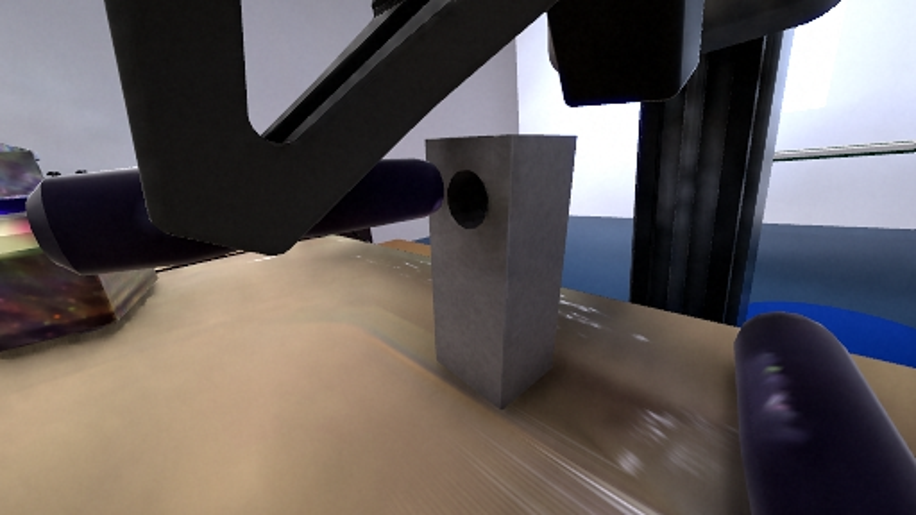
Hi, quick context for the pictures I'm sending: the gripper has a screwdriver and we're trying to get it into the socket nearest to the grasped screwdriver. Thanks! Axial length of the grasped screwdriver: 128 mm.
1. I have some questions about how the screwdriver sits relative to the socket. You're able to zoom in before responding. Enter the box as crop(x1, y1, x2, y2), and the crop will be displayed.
crop(240, 60, 500, 320)
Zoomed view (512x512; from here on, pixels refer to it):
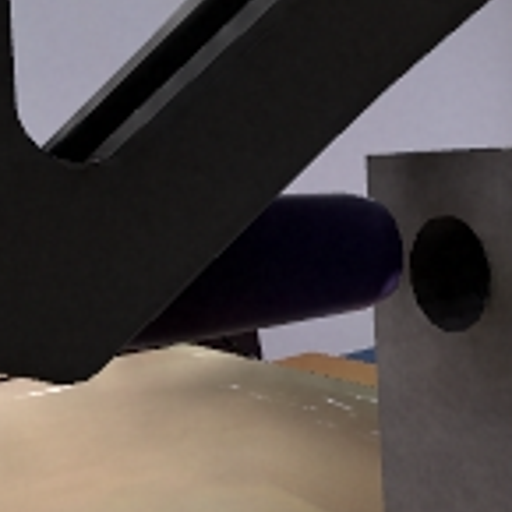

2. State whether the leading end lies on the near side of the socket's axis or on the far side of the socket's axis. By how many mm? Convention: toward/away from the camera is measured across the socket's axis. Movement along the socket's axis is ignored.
2 mm to the near side

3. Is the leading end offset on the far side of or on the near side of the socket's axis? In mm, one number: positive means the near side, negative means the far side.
2

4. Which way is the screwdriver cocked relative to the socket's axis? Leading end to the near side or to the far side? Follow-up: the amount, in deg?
0 degrees

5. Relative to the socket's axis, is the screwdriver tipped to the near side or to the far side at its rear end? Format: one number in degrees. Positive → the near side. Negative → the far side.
0

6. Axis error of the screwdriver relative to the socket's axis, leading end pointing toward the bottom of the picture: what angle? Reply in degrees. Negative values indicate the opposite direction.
-1
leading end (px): (379, 249)
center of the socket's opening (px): (447, 275)
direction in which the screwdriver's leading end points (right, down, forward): [0.74, -0.25, 0.62]
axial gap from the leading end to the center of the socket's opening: 11 mm
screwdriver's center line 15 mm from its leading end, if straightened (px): (262, 264)
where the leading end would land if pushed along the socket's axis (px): (450, 240)
